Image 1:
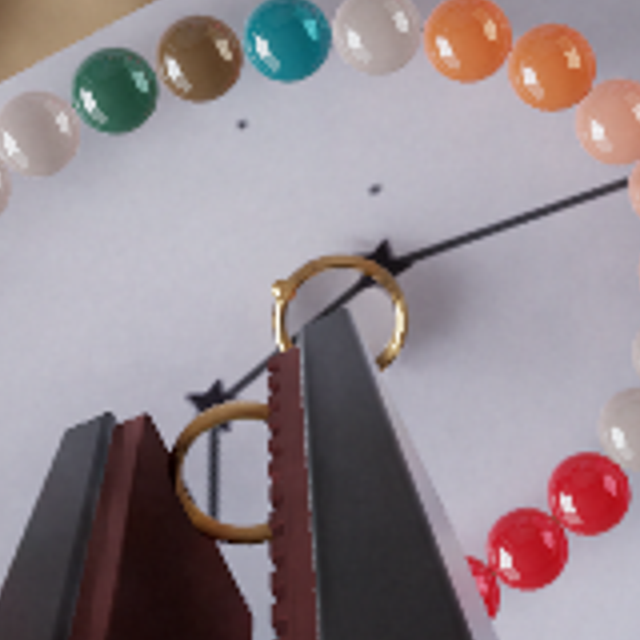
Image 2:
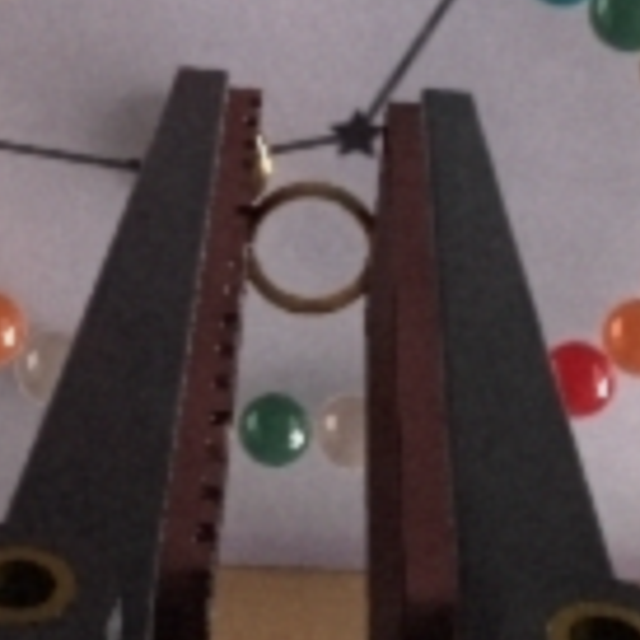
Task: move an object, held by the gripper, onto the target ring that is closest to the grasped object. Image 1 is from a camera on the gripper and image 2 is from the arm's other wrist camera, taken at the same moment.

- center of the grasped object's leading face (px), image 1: (247, 463)
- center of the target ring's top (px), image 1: (337, 322)
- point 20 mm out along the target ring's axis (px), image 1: (348, 402)
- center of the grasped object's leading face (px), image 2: (307, 243)
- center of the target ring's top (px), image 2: (208, 170)
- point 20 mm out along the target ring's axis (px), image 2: (191, 271)
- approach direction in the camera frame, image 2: [0.06, -0.36, 0.93]
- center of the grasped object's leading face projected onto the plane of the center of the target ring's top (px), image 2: (312, 158)
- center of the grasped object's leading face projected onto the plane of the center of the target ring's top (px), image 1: (248, 387)
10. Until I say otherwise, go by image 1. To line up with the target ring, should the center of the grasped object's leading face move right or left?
right
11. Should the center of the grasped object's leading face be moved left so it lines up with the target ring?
no
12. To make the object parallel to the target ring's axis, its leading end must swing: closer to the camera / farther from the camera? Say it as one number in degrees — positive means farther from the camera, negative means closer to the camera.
3
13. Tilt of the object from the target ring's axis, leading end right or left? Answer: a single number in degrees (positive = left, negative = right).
1
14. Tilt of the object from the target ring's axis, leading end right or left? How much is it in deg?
left, 1°
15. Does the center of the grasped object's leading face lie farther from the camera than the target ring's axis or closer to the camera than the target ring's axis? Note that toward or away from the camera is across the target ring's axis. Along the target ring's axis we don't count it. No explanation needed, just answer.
farther
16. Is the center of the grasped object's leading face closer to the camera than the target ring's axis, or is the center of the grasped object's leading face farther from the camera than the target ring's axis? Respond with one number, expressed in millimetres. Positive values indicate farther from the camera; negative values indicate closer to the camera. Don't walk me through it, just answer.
5.9
